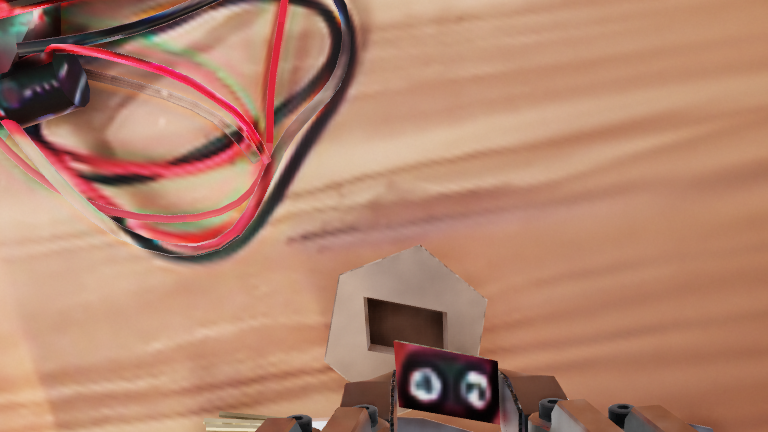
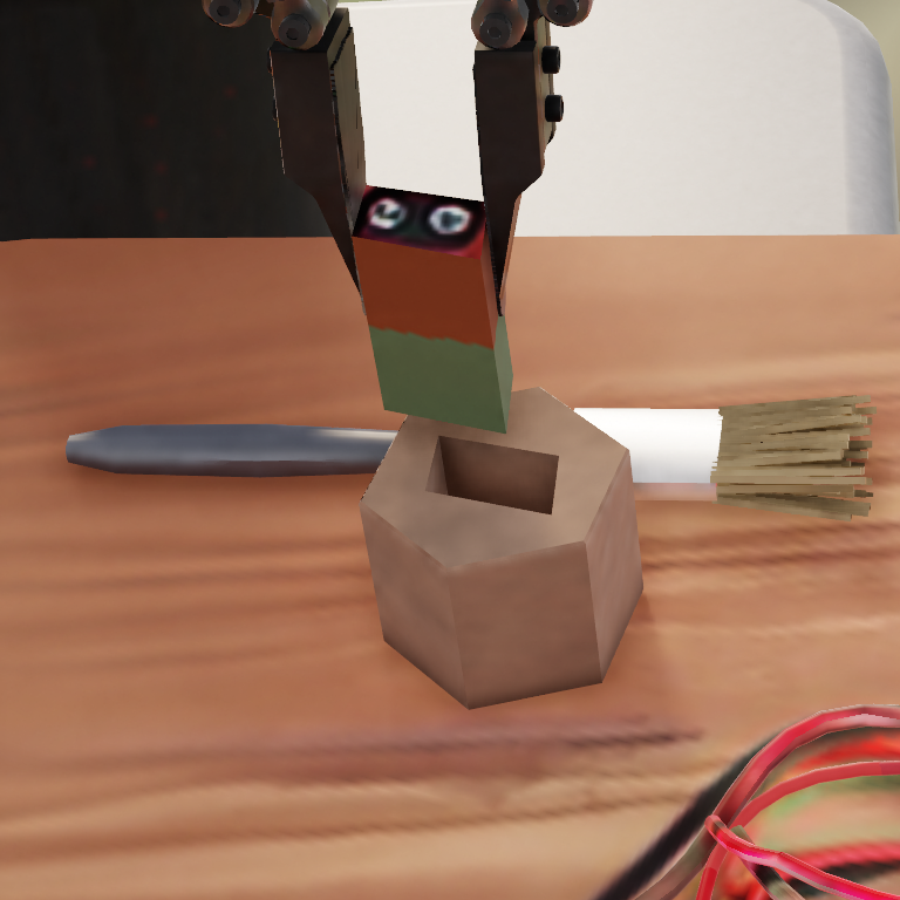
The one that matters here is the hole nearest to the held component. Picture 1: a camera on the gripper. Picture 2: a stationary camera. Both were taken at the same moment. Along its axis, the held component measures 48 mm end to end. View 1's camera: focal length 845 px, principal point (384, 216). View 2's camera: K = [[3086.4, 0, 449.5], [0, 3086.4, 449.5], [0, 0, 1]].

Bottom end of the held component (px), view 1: (439, 374)
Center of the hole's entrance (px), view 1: (405, 330)
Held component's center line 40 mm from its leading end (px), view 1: (445, 381)
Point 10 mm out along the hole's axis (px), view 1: (406, 332)
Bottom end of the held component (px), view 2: (450, 394)
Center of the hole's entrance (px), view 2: (494, 474)
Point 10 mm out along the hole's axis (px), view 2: (488, 438)
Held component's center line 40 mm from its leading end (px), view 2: (426, 249)
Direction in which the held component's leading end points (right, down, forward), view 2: [0.12, 0.69, 0.72]
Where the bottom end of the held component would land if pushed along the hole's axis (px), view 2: (456, 429)
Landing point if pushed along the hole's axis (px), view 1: (438, 370)
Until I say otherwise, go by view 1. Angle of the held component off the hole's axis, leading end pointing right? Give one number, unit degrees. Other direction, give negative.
1
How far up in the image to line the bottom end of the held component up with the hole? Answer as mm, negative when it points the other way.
12.6
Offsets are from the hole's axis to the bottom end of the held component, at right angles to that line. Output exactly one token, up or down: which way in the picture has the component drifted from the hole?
down
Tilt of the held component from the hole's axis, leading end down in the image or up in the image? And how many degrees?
Down, 4°
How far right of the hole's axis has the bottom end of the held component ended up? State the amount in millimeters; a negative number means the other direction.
10.2
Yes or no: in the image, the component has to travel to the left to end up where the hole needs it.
Yes
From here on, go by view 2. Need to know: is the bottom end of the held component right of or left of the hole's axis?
Left
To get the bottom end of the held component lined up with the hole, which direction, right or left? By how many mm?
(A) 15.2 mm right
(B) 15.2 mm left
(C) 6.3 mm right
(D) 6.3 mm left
C
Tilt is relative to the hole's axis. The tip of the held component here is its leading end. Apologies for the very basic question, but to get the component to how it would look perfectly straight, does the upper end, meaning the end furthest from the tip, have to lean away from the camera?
Yes
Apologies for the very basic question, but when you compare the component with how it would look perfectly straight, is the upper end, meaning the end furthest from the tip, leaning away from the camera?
No
